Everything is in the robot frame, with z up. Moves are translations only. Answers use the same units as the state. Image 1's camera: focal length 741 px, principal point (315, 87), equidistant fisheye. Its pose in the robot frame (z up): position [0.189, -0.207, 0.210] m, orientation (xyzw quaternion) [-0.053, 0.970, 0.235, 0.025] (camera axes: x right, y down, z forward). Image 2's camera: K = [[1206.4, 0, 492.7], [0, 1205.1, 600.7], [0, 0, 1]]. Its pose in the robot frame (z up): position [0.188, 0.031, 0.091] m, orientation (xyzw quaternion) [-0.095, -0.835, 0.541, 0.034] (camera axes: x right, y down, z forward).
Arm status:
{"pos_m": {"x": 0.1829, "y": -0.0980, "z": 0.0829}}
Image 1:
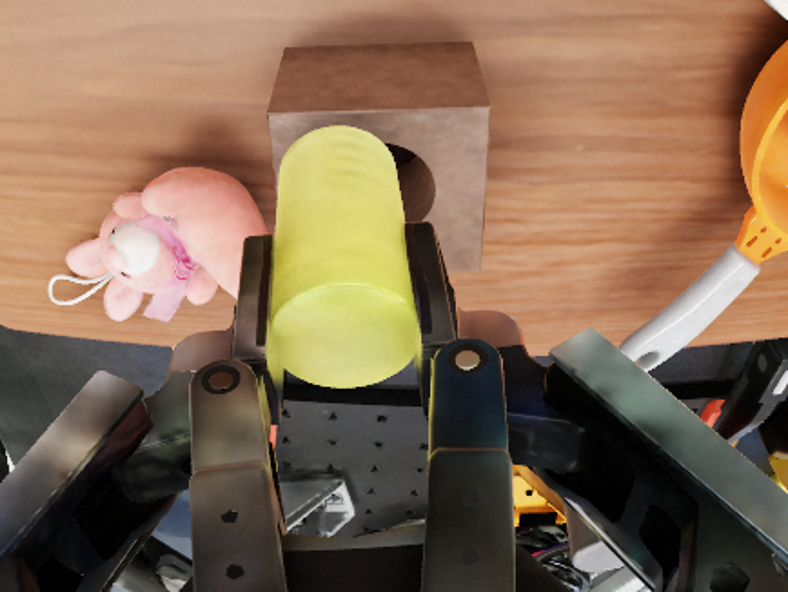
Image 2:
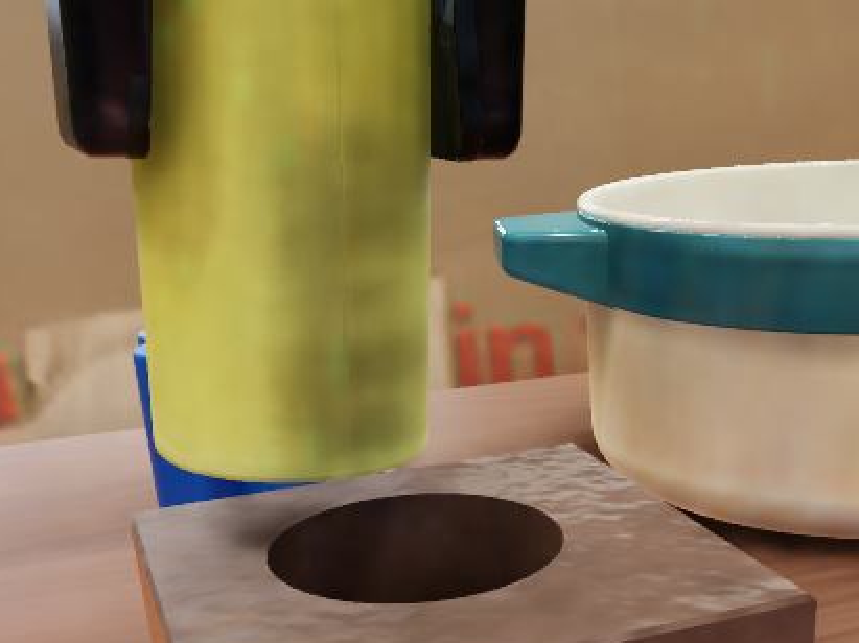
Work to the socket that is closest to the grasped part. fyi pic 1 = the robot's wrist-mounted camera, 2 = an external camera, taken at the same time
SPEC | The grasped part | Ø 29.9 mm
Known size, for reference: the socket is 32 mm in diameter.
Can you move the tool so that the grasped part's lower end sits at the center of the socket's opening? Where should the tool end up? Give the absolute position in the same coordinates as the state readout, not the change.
{"x": 0.1713, "y": -0.0876, "z": 0.0737}

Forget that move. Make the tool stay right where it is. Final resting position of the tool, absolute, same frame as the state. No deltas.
{"x": 0.1829, "y": -0.0980, "z": 0.0829}
